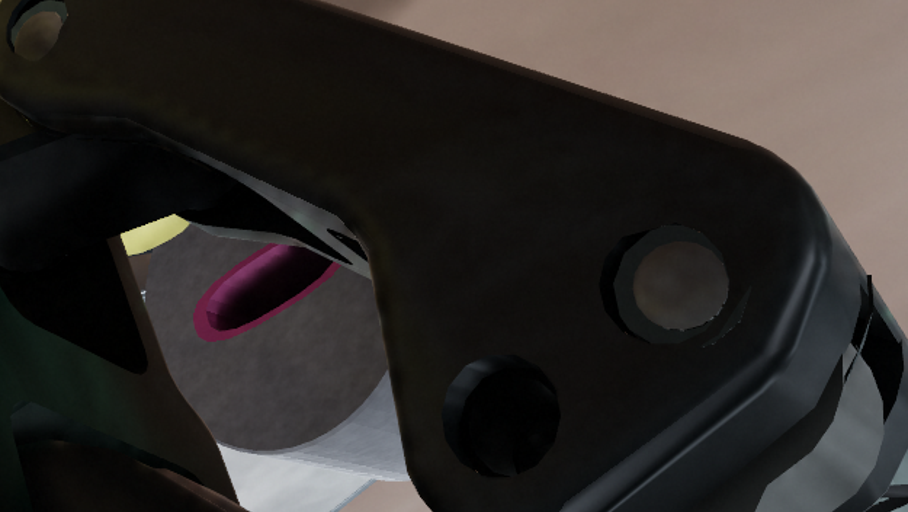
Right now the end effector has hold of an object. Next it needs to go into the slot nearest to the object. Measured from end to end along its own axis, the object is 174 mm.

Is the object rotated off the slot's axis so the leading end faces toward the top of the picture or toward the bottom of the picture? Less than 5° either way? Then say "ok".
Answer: down
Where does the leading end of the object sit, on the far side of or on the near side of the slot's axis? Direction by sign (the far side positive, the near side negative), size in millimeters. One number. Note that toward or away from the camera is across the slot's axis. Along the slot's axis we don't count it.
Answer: 3.4
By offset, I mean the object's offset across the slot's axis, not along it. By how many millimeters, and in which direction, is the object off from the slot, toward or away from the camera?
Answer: 3.4 mm away from the camera
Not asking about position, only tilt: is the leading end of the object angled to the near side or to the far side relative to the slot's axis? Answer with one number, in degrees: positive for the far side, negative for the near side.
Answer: 6
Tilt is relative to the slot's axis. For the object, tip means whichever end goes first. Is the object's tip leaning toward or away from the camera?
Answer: It's leaning away from the camera.
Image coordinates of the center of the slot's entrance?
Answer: [270, 280]
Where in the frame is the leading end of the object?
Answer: [163, 235]
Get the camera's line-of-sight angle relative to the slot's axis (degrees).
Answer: 38
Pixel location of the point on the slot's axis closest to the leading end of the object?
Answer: [177, 248]
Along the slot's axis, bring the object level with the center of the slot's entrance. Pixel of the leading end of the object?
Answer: [255, 267]
